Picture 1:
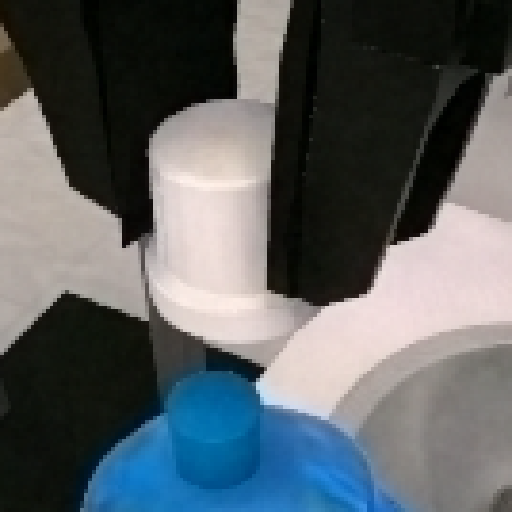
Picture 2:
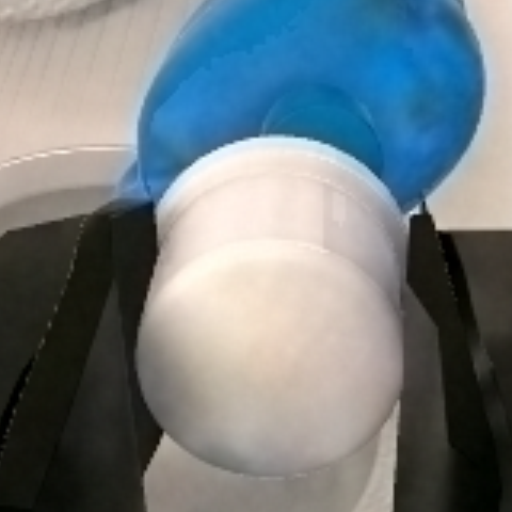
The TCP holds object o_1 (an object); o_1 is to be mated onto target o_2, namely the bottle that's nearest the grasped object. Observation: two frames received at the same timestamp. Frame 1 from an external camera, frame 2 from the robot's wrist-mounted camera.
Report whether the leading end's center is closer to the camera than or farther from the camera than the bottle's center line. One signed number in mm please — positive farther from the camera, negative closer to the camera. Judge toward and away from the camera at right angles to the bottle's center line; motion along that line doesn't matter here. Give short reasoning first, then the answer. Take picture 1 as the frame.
Picture 1: leading end at (241,280), bottle at (213,403)
Picture 2: leading end at (277,263), bottle at (320,165)
Let g be the gap along the axis, d the offset away from picture 1's camera, and s the offset to the right in picture 1
s ≈ 5.1 mm
In picture 1 it looks 16.7 mm out along the axis: 0.68 g + 0.73 d - 0.02 s = 16.7
In picture 2 it looks -4.7 mm across the axis (right is positive): 0.53 d - 0.85 s = -4.7
Solving: g = 25.4 mm, d = -0.7 mm
Answer: -0.7
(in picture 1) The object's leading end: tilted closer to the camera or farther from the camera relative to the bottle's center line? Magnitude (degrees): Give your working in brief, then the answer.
Leading end at (241,280)
20 mm back along its center line: (231,160)
If it were straight, that would be at (234,157)
The difference has a component of 2.4 px closer to the camera
At about 4.28 px/mm, that's 2.4 / 4.28 = 0.6 mm
Its rear end leans asin(0.6 / 20) = 2° that way, so its leading end points farther from the camera
Answer: 2 deg farther
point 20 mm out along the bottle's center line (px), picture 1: (206,309)
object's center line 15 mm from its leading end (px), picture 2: (273,325)
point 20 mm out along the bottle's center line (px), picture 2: (324,219)
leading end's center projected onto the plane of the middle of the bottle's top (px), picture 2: (282,185)
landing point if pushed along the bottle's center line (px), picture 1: (246,405)
